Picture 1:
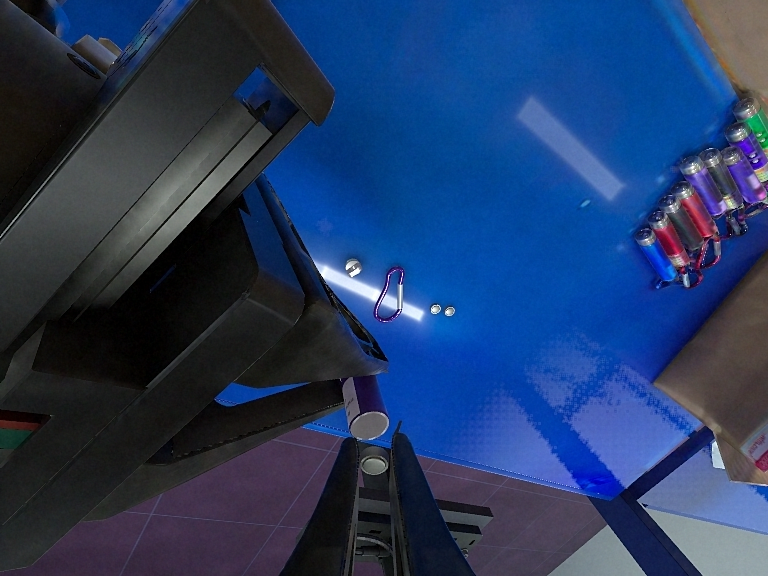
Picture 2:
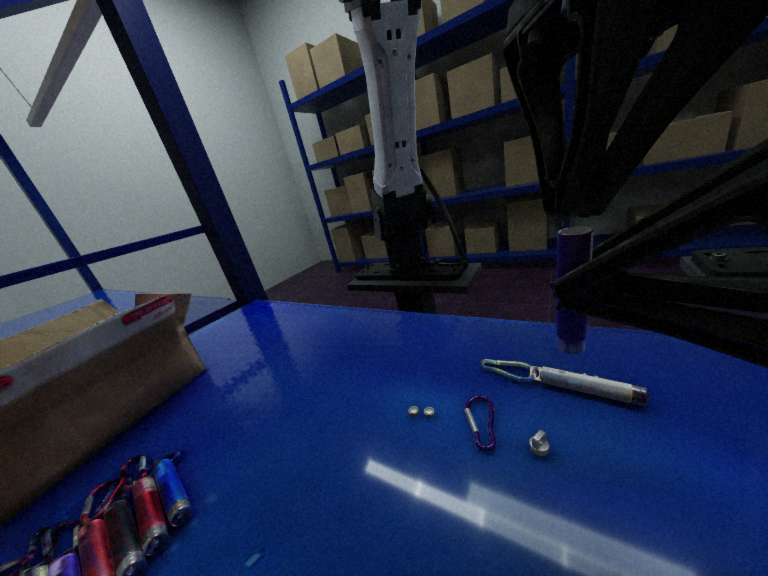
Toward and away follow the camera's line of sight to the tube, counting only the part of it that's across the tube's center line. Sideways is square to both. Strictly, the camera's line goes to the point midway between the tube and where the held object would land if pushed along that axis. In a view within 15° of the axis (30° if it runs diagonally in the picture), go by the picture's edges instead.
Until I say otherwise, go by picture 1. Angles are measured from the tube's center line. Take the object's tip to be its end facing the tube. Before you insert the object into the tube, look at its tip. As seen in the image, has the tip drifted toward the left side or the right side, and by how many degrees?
The right side, 11.1 degrees
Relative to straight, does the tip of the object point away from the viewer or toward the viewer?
away
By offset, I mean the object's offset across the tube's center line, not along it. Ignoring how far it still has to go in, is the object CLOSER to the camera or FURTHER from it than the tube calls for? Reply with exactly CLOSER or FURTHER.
FURTHER
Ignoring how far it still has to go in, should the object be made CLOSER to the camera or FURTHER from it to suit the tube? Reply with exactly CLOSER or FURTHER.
CLOSER
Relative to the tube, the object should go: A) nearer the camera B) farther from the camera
A
